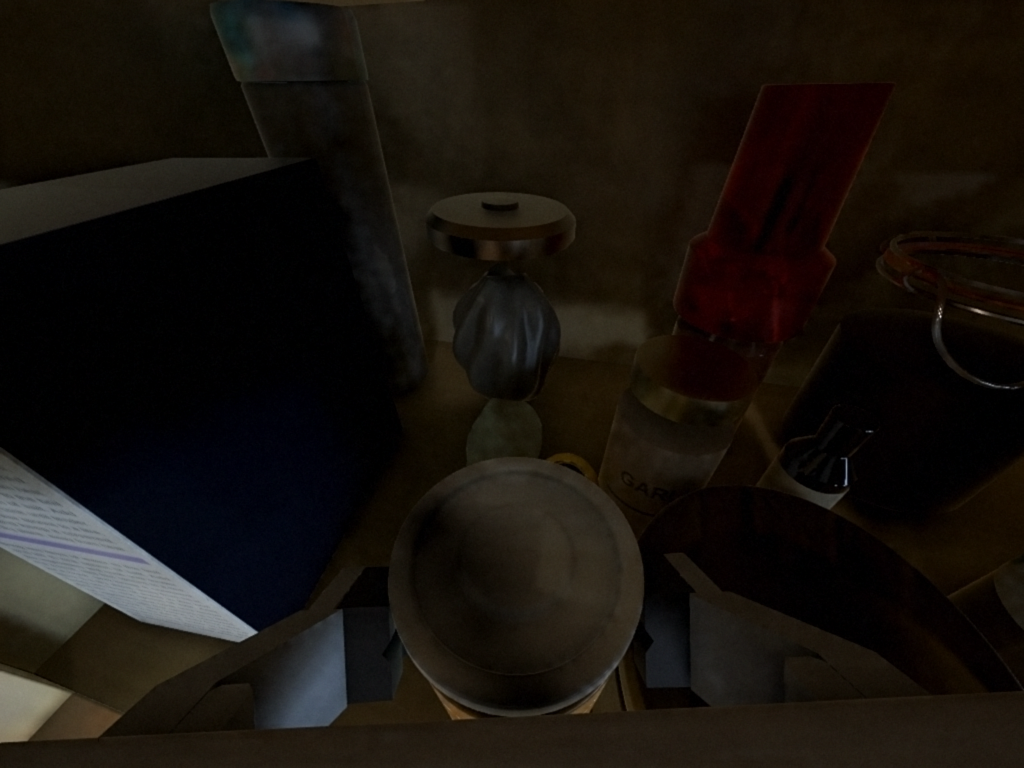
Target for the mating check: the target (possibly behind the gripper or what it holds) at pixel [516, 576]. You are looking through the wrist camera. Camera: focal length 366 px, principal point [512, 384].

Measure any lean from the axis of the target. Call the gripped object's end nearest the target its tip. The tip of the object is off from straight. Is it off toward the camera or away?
toward

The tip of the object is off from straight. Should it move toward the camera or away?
away

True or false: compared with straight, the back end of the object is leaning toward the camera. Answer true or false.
false
